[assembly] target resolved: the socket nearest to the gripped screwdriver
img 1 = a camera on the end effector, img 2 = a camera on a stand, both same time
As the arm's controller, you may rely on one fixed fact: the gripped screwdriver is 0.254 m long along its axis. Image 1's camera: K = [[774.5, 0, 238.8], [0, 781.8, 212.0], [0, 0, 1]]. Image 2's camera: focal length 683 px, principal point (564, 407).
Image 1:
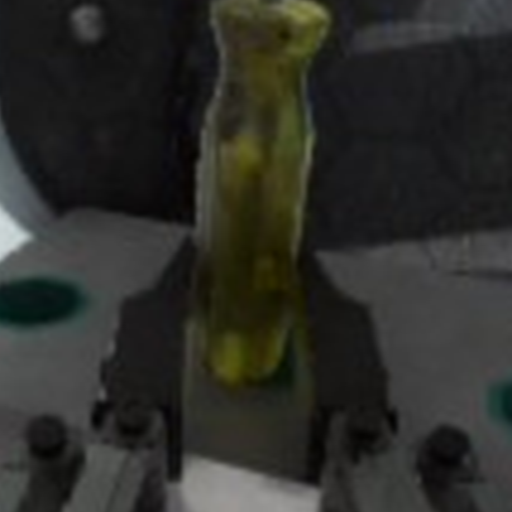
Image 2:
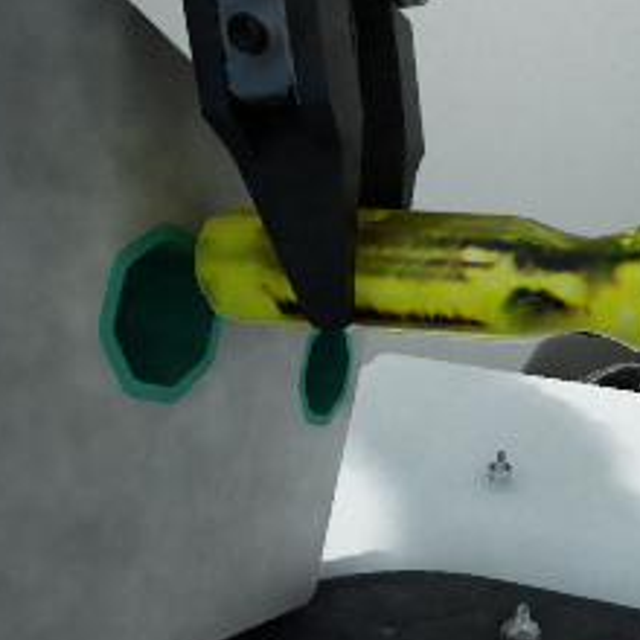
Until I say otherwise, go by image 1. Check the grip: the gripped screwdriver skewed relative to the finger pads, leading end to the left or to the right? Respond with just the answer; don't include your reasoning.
left
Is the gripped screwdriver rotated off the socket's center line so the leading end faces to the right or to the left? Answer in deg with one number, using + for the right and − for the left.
-1
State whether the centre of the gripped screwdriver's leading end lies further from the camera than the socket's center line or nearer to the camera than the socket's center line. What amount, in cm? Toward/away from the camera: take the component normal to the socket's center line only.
nearer, 1.06 cm
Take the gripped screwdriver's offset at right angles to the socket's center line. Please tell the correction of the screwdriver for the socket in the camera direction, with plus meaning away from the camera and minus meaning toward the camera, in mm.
+10.6 mm
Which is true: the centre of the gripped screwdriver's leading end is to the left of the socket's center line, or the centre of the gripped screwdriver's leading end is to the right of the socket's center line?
left
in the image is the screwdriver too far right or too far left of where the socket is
too far left
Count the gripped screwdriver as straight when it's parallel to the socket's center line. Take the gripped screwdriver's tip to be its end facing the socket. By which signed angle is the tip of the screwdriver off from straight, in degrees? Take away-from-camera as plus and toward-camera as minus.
+4°
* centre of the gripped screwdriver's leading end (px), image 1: (235, 363)
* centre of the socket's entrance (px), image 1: (273, 353)
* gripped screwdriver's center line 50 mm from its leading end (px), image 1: (252, 170)
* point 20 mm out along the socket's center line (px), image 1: (279, 281)
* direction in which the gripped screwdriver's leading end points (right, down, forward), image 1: [-0.07, 0.90, 0.43]
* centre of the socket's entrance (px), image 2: (170, 315)
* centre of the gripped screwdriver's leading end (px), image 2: (219, 263)
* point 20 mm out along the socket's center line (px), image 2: (273, 333)
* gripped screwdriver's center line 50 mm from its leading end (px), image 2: (471, 281)
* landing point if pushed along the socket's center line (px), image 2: (205, 261)
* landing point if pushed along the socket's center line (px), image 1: (234, 372)
